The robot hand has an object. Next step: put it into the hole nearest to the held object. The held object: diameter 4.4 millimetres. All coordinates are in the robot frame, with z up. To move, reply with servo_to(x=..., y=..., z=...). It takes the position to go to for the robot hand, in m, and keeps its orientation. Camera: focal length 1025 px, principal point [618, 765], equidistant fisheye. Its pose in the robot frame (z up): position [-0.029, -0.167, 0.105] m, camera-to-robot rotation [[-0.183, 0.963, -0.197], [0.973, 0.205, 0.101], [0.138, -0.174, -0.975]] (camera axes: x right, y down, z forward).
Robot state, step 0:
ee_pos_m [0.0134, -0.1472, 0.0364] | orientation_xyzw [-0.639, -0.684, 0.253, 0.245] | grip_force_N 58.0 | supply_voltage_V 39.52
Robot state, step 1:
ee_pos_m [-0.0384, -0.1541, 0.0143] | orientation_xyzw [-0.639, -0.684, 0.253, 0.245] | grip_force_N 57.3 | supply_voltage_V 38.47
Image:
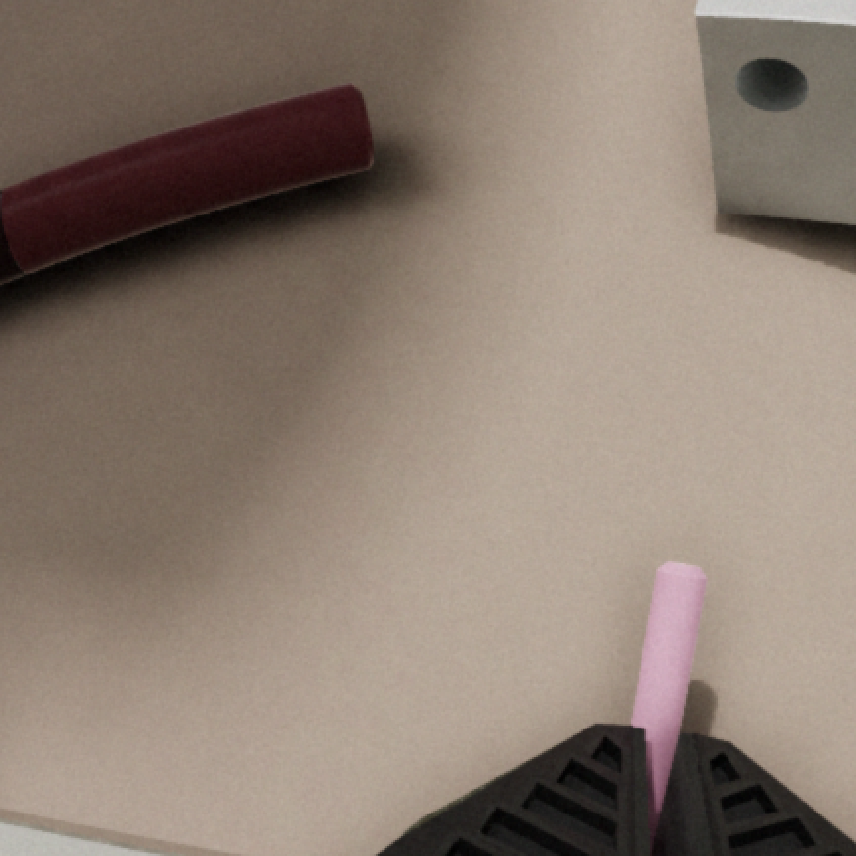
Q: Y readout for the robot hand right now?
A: -0.1541
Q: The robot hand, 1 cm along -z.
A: servo_to(x=-0.0384, y=-0.1541, z=0.0043)
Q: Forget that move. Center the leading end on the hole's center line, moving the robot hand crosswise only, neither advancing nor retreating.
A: servo_to(x=-0.0384, y=-0.1538, z=0.0149)
